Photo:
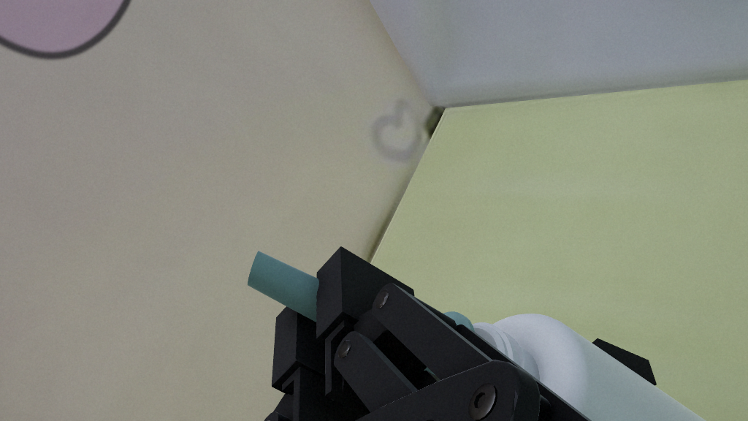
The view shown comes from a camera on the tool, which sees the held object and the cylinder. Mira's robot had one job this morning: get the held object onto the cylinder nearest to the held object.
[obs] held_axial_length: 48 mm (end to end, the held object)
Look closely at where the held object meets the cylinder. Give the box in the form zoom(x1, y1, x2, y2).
zoom(170, 61, 530, 421)
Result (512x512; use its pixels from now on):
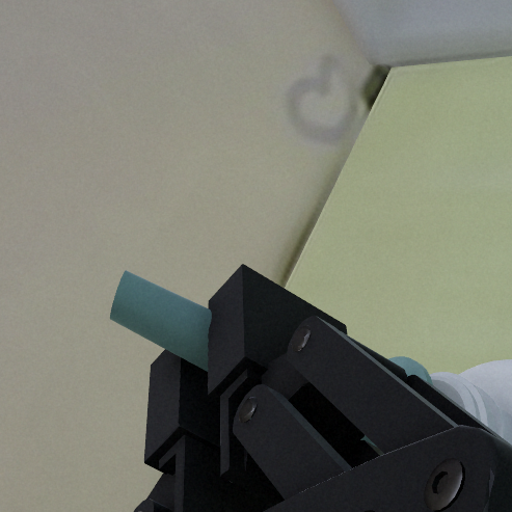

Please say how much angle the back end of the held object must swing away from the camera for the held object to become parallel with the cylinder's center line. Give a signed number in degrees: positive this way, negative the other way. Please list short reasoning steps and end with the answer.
Leading end at (383, 427)
30 mm back along its center line: (219, 345)
If it were straight, that would be at (232, 335)
The difference has a component of 7.5 px farther from the camera
At about 3.67 px/mm, that's 7.5 / 3.67 = 2.0 mm
Its back end leans asin(2.0 / 30) = 4° that way, so its leading end points closer to the camera
Final answer: -4

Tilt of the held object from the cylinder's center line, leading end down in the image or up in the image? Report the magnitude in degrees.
Up, 4 deg

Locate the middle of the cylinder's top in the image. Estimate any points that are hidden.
(411, 444)

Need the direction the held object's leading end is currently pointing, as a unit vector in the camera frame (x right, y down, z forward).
[0.78, 0.45, 0.43]

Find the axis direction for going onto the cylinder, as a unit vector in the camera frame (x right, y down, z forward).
[0.72, 0.50, 0.49]

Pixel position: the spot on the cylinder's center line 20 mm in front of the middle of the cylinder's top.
(316, 386)

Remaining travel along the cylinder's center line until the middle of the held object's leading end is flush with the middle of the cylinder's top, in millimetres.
5.9 mm

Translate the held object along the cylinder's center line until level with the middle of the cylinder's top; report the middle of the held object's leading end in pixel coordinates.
(410, 443)
